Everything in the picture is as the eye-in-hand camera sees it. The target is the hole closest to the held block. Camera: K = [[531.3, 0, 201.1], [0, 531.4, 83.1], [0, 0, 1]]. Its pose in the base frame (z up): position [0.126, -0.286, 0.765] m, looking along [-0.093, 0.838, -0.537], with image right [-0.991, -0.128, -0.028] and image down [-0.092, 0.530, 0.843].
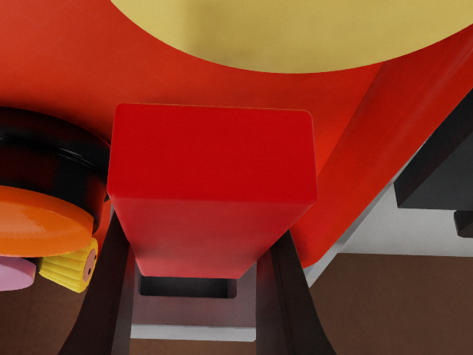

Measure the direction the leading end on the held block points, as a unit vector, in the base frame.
[-0.07, 0.99, -0.11]
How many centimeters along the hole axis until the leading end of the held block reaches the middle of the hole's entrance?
Unclear from nearly end-on: probably 0.30 to 2.10 cm. A look from the side would help.
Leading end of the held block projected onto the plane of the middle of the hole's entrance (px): (188, 265)
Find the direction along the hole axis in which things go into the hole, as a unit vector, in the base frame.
[-0.05, 1.00, 0.00]
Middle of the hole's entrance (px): (188, 270)
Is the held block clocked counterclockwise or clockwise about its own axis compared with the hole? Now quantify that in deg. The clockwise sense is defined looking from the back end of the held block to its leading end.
0 degrees
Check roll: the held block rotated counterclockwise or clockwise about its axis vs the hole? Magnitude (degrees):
0 degrees
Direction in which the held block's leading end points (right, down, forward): [-0.05, 0.44, 0.90]
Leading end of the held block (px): (191, 252)
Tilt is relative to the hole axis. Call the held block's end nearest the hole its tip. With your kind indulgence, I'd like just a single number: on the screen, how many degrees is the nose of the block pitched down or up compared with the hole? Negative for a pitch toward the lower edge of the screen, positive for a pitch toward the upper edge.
+6°
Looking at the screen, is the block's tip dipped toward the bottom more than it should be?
No
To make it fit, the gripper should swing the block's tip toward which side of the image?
Left
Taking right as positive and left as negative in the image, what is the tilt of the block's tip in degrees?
2°
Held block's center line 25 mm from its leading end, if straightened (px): (198, 225)
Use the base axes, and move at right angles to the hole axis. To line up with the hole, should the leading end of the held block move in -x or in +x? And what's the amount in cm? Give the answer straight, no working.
+x, 0.01 cm
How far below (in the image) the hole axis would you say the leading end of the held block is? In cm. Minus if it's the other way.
-0.15
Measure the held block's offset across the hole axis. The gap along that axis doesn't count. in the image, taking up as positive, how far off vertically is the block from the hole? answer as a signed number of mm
+1.5 mm
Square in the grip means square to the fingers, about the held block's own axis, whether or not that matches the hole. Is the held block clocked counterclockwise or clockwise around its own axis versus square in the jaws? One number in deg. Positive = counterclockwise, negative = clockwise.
0
